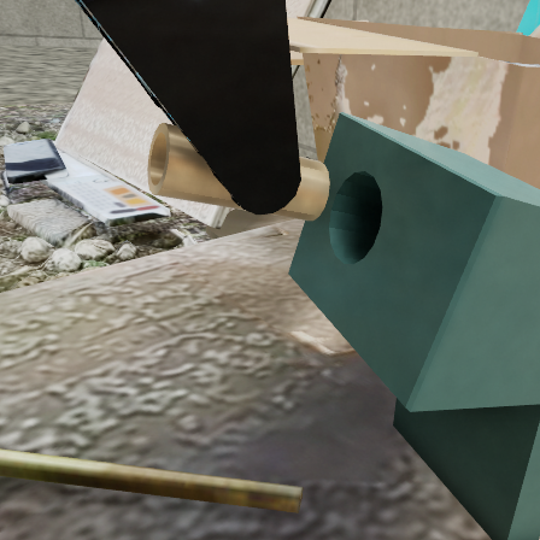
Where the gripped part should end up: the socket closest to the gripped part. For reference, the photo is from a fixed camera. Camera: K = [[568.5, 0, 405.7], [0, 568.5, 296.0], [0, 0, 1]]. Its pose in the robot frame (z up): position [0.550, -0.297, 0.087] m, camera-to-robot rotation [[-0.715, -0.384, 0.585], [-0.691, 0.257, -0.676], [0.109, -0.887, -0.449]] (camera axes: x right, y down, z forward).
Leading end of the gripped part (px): x=313, y=191
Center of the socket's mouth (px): x=354, y=217
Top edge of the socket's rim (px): x=363, y=170
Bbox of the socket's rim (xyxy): [329, 171, 382, 264]
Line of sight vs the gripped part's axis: 61°
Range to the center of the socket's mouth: 8.6 cm
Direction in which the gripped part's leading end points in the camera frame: [0.77, 0.06, 0.64]
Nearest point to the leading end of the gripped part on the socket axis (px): x=309, y=208
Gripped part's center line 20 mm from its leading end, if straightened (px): x=164, y=157
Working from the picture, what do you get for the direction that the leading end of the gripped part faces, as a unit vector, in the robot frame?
[-0.20, -0.95, -0.26]
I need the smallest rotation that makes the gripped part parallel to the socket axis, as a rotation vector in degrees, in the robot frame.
[1, 0, -1]
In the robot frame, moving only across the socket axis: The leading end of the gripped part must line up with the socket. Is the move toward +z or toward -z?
-z
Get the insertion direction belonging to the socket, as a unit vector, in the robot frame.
[-0.21, -0.94, -0.27]
